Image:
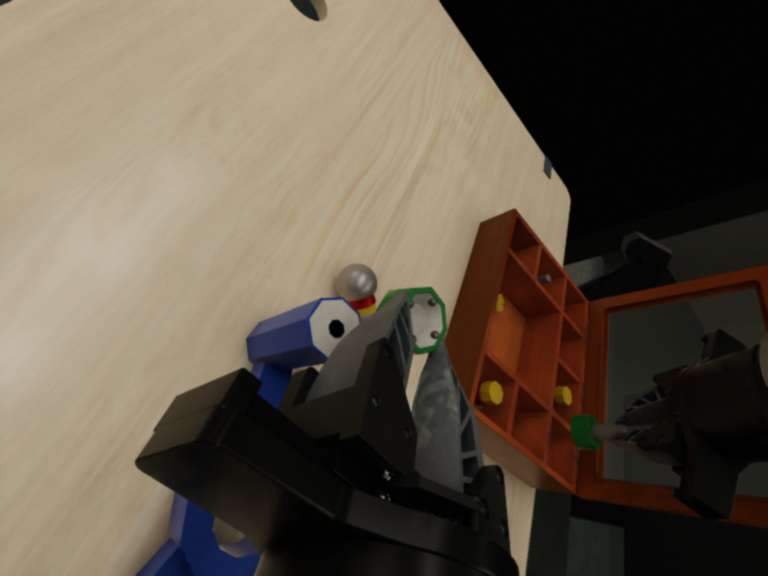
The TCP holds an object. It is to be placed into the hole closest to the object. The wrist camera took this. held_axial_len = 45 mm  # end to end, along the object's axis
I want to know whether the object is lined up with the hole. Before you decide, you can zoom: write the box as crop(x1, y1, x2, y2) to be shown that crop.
crop(290, 280, 390, 380)
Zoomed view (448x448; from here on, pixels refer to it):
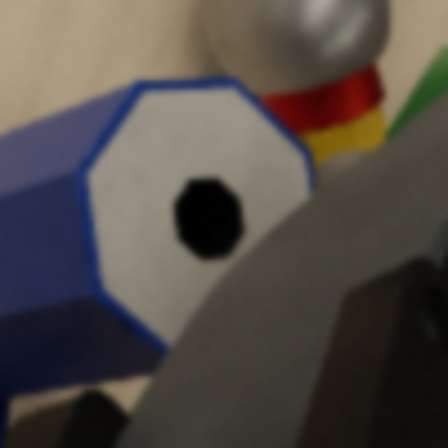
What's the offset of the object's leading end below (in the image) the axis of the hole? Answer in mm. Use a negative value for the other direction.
-0.5
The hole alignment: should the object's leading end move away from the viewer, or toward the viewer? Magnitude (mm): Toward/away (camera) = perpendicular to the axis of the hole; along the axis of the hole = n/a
toward, 6.8 mm
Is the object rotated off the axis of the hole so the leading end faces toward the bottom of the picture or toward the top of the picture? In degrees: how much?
Can't tell exactly from this view: somewhere between 36° up and 5° up. I'd look again from closer, or from another side.
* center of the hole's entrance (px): (209,218)
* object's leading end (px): (329,182)
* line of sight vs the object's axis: 39°
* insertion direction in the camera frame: [-0.65, 0.23, 0.73]
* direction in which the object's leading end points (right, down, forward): [-0.67, 0.07, 0.74]
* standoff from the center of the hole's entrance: 16.6 mm
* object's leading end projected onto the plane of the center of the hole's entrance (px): (250,203)
